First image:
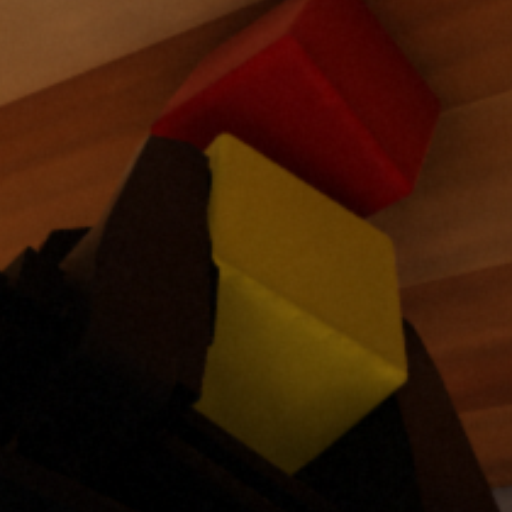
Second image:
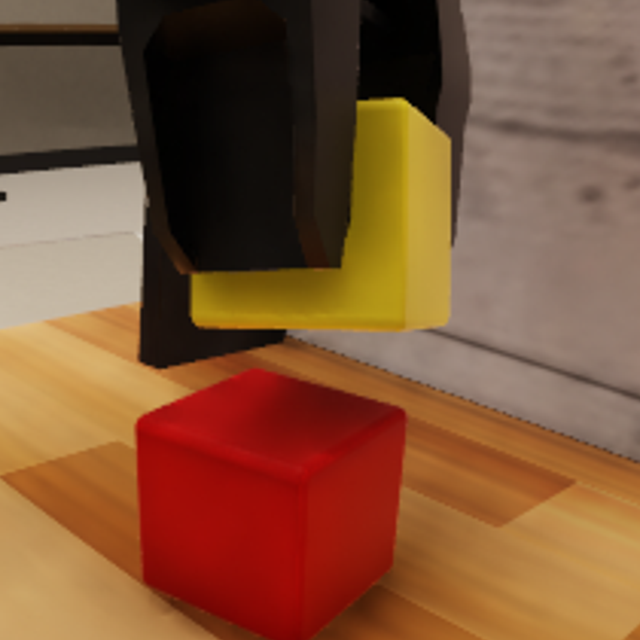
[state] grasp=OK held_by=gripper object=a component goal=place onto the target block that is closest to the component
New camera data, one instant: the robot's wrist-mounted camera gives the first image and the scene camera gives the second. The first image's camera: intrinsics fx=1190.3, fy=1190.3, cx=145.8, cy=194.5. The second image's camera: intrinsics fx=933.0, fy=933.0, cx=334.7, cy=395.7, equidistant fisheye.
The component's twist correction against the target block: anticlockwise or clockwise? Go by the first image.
The twist correction is clockwise.
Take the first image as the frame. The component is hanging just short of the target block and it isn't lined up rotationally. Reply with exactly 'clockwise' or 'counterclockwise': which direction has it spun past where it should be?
counterclockwise
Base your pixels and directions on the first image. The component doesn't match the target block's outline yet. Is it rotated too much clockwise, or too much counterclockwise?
It's rotated too much counterclockwise.
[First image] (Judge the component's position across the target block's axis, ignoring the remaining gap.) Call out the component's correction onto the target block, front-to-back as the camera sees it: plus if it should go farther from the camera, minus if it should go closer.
-6.8 mm
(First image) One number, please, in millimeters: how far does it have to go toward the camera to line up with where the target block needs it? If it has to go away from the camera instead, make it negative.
+6.8 mm
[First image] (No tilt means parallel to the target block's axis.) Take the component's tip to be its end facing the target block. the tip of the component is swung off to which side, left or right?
left
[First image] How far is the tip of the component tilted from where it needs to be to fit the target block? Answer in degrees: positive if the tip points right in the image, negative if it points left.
-14°
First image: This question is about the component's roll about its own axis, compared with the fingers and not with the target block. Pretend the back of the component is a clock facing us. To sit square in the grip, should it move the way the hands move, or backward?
It should move the way the hands move, 6°.
